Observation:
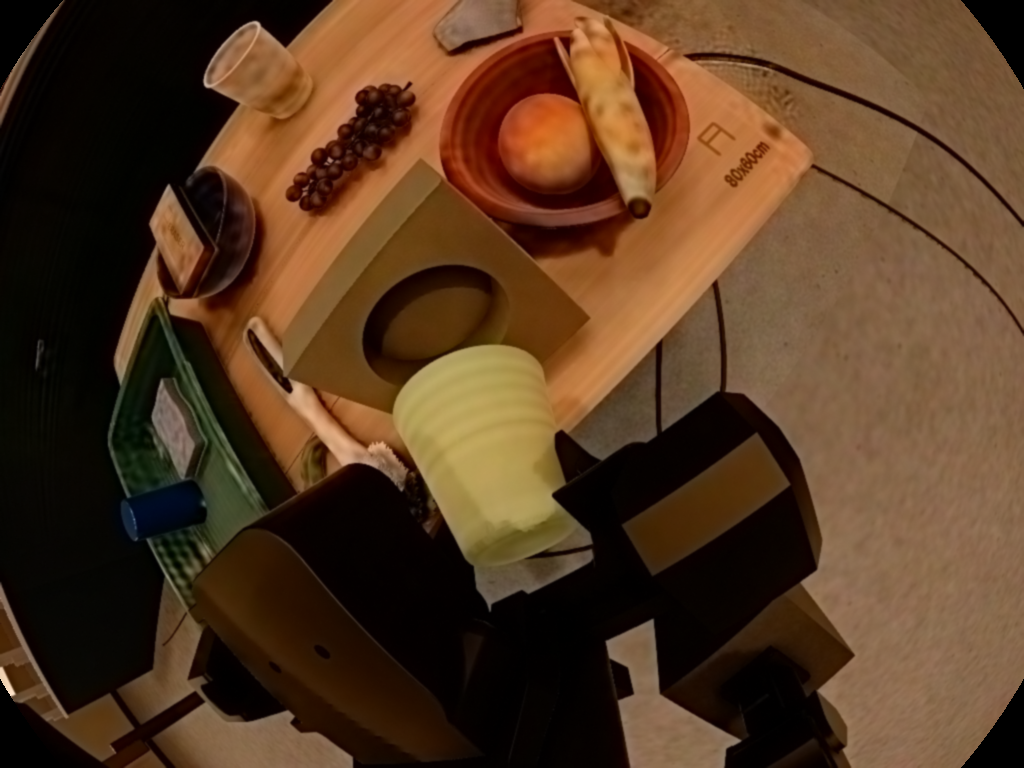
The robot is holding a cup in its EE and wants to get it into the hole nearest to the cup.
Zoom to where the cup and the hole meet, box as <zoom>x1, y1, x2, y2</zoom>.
<zoom>110, 150, 560, 600</zoom>
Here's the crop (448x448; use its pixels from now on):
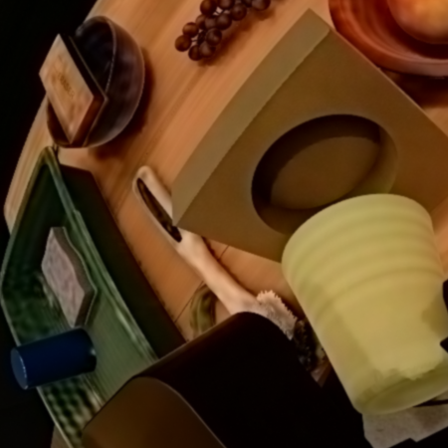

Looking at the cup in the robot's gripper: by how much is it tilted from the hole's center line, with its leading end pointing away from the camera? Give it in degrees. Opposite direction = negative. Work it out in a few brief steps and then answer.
If it were straight, the cup would be seen about 53° from end-on
It's seen about 54° from end-on
Its rear end leans 54 - 53 = 1° farther from the camera, so its leading end points closer to the camera
Final answer: -1

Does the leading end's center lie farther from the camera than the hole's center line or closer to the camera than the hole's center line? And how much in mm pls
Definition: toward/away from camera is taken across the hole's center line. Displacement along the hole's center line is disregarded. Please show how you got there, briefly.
Leading end at [358, 251], hole at [327, 182]
Gap along the axis ≈ 33.8 mm
Pushed straight in, it lands at [337, 207]
Its miss has a component of 27.1 px farther from the camera
Scale that way ≈ 1.31 px/mm
Offset = 27.1 / 1.31 = 20.7 mm
Final answer: 20.7 mm farther
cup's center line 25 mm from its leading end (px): [374, 291]
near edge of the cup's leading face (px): [334, 202]
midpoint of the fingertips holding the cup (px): [395, 327]
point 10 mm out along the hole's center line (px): [333, 194]
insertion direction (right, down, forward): [-0.42, -0.69, 0.59]
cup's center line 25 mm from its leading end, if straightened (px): [378, 289]
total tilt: 5 degrees
